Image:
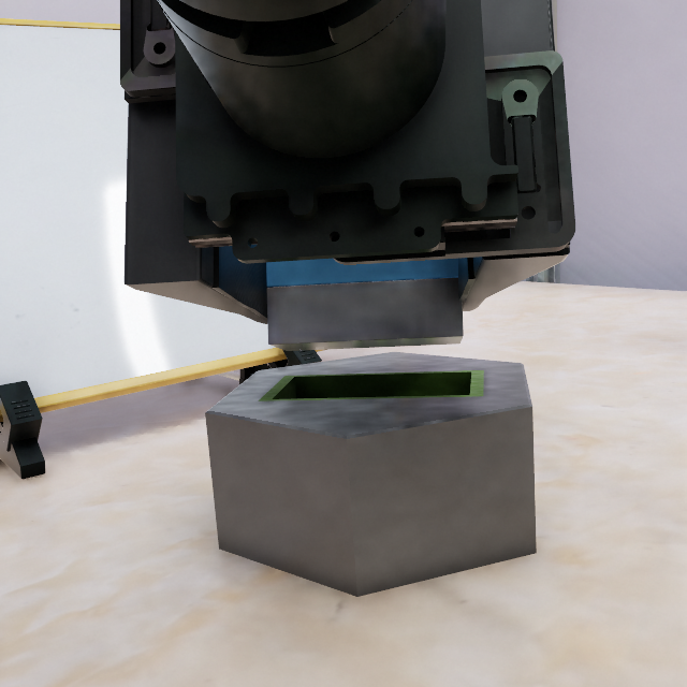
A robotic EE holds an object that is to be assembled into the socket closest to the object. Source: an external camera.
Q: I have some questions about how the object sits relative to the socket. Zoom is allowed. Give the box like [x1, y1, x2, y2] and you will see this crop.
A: [150, 150, 550, 550]
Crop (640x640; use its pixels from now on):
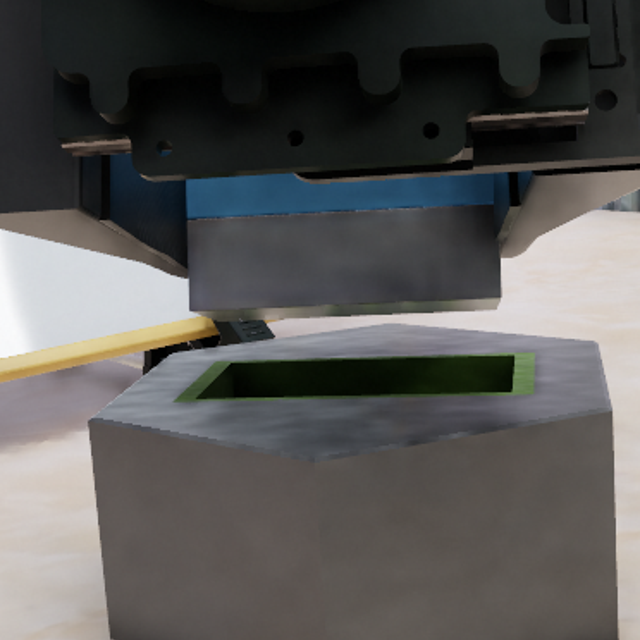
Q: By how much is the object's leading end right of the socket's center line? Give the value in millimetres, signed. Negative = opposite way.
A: -1.4
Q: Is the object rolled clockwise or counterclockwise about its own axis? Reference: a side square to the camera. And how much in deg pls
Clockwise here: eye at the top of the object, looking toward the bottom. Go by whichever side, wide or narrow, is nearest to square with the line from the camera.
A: Clockwise, 4.6°
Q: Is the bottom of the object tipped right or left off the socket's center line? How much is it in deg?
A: Left, 1.5°
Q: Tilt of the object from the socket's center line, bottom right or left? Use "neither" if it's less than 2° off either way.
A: neither
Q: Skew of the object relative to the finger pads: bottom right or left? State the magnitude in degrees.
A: Left, 0.5°
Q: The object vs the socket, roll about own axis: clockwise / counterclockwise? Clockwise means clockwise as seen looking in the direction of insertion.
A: Counterclockwise
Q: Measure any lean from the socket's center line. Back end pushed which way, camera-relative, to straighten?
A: Toward the camera.
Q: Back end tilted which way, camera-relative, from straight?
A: Away from the camera.
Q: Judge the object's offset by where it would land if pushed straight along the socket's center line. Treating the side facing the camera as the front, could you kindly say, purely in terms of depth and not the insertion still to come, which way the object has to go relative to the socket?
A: Toward the front
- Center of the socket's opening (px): (360, 376)
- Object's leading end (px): (349, 310)
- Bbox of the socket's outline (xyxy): [194, 355, 515, 399]
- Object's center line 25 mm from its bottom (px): (345, 195)
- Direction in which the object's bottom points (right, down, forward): [0.03, 1.00, -0.08]
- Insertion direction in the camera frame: [0.07, 0.98, 0.18]
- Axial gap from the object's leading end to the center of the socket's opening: 13.4 mm
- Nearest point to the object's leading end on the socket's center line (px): (356, 314)
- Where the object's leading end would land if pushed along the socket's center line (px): (353, 371)
